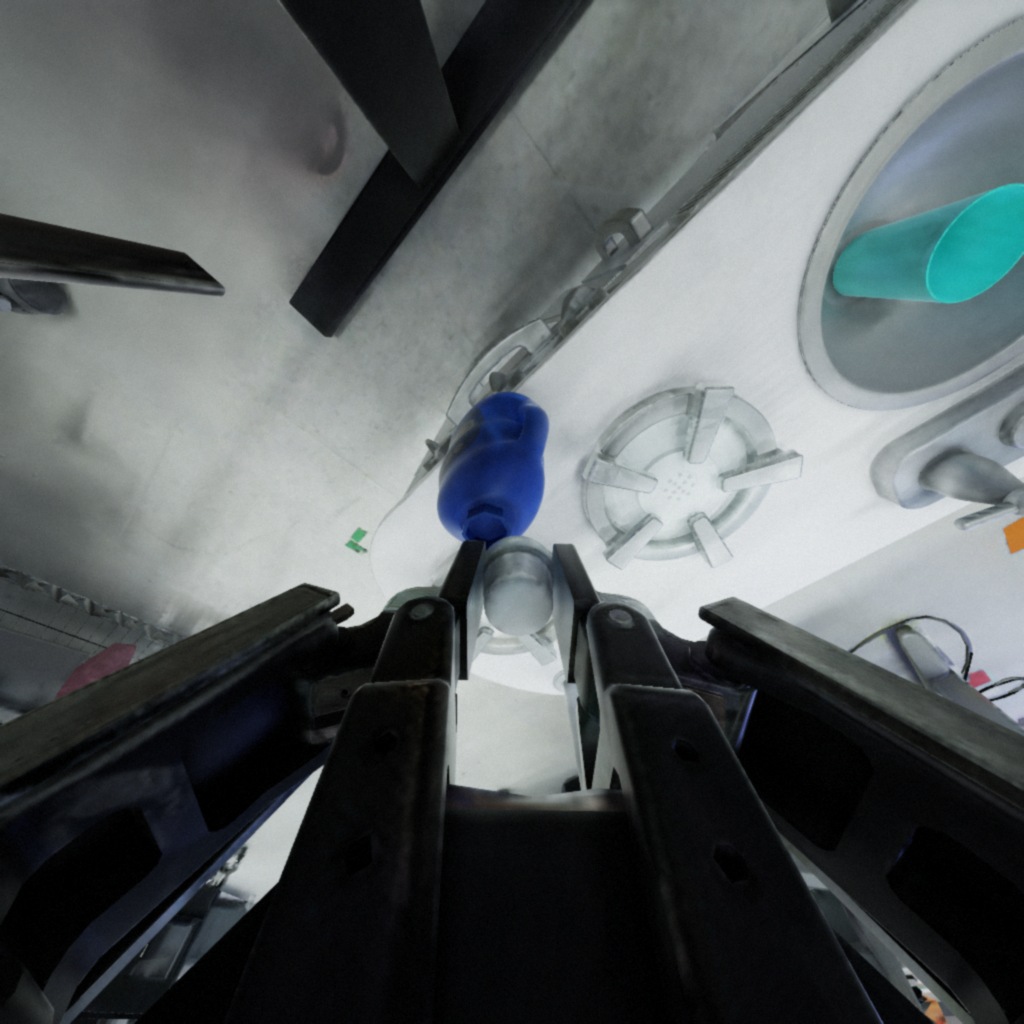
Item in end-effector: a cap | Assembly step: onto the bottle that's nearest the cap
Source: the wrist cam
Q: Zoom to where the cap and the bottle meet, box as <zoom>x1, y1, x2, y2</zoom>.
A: <zoom>430, 450, 660, 680</zoom>
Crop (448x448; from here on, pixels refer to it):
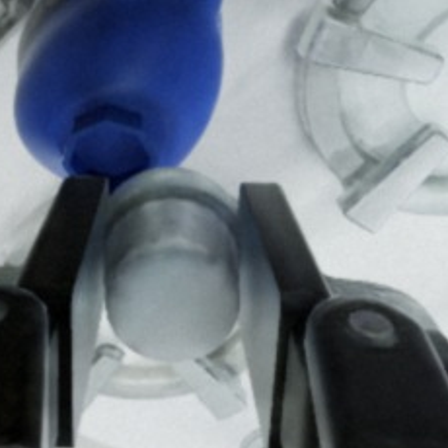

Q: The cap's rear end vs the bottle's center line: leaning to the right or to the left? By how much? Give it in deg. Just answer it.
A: 1 degree left

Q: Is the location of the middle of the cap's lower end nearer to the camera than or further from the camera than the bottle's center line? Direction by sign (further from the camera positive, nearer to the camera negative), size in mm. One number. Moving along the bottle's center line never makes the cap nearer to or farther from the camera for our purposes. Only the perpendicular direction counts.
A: -1.1

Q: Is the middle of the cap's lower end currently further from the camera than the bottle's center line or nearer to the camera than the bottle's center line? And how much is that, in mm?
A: 1.1 mm nearer

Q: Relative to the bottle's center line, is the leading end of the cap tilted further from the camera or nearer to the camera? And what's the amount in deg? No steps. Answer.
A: 14 degrees further

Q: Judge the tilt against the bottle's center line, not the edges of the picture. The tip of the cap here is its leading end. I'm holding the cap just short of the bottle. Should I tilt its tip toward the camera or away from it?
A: Toward the camera.
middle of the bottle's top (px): (109, 162)
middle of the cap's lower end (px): (170, 231)
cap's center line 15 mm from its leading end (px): (171, 276)
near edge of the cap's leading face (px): (173, 164)
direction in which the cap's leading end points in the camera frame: [0.00, -0.29, 0.96]
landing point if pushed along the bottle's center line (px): (167, 159)
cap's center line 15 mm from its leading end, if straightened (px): (172, 295)
